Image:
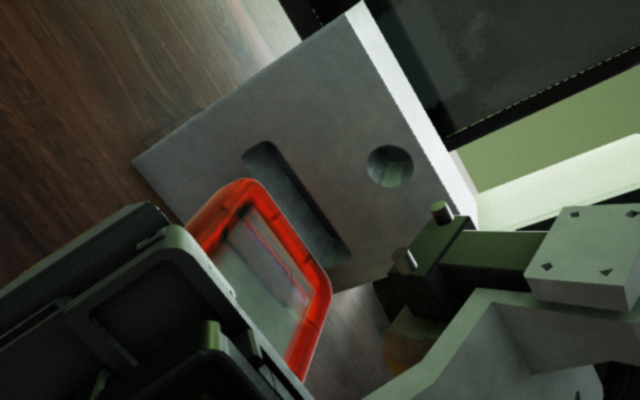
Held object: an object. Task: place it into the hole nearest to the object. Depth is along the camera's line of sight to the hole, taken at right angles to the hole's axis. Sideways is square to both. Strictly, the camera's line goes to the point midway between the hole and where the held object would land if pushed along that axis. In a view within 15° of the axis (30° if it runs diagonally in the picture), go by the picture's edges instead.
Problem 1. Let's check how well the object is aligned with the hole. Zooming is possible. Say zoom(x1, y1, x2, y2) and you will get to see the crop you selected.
zoom(140, 80, 390, 330)
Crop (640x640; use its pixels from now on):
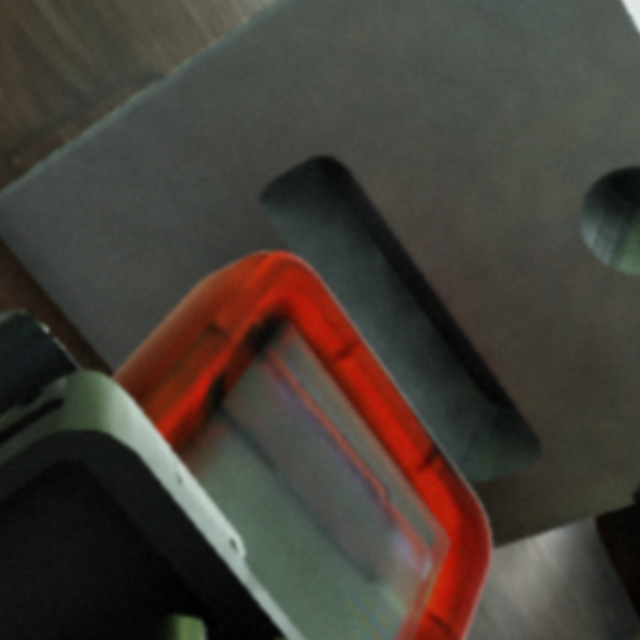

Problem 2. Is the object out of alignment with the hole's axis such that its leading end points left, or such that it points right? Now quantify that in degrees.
0°

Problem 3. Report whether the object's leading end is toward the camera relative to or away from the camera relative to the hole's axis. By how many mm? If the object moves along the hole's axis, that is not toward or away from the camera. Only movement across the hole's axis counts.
Away, 9.8 mm

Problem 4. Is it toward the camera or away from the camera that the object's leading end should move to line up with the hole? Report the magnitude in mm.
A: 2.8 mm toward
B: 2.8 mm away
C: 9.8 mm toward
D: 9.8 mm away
C

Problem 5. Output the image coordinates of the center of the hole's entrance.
(405, 329)

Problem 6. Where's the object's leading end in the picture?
(367, 400)

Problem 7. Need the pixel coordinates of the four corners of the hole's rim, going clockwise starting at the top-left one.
(249, 193), (331, 145), (552, 457), (468, 487)

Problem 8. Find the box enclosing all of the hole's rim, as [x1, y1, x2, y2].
[249, 145, 552, 487]

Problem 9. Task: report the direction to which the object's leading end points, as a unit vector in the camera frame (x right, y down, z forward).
[0.26, -0.51, 0.82]

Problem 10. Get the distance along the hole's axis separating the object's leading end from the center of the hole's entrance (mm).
14.2 mm

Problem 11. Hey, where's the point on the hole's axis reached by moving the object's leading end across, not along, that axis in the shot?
(384, 367)

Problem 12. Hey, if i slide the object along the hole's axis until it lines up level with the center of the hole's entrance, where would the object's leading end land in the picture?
(388, 362)

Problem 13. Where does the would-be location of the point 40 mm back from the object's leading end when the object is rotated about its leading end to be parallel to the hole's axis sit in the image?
(292, 531)
